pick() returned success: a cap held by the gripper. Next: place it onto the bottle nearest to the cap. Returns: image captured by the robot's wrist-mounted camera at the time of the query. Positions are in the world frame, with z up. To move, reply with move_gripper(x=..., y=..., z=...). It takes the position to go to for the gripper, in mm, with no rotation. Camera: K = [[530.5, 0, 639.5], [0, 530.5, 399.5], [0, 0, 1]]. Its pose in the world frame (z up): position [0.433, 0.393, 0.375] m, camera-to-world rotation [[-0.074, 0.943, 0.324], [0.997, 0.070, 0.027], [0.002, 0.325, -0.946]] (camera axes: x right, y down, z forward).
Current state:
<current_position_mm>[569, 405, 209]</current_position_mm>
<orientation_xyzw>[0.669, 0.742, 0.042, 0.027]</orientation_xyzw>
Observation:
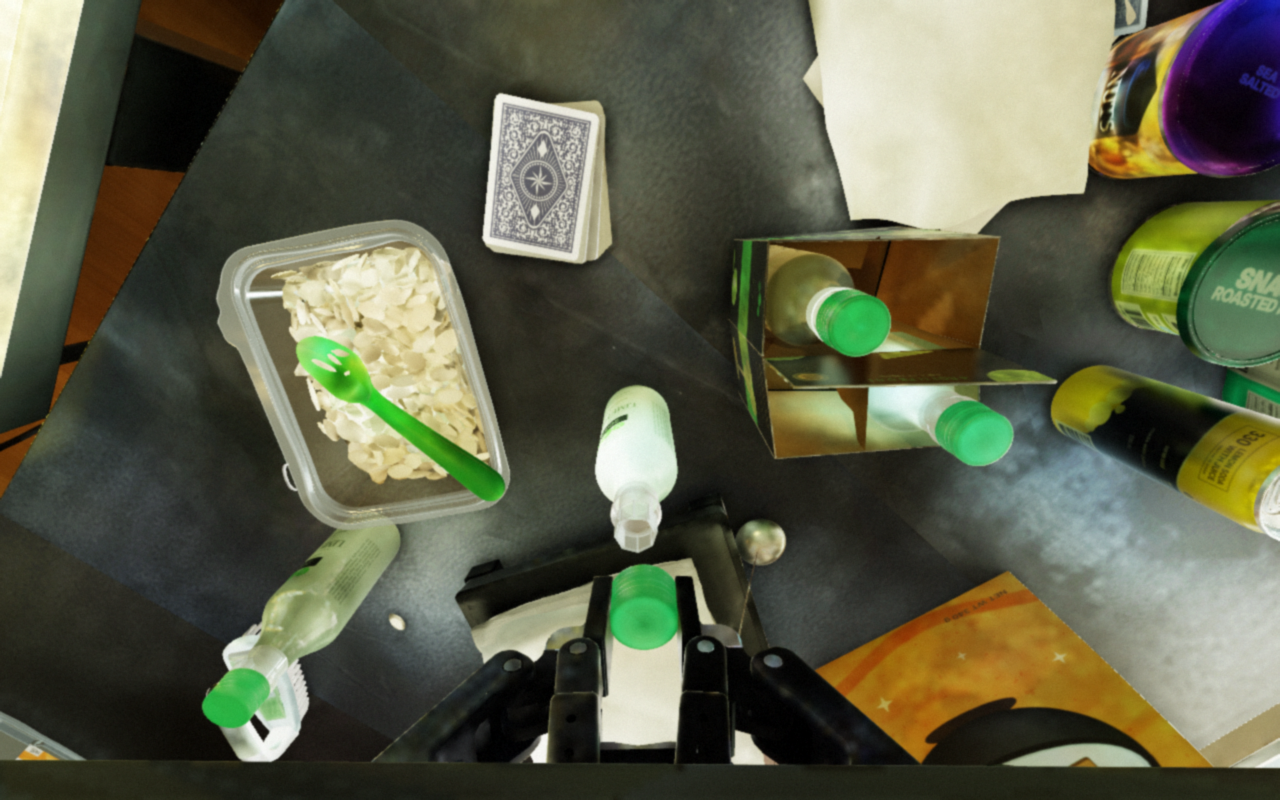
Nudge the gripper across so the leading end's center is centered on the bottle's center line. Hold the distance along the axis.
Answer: move_gripper(x=575, y=402, z=209)
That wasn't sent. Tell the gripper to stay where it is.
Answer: move_gripper(x=569, y=405, z=209)
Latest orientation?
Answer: [0.669, 0.742, 0.042, 0.027]
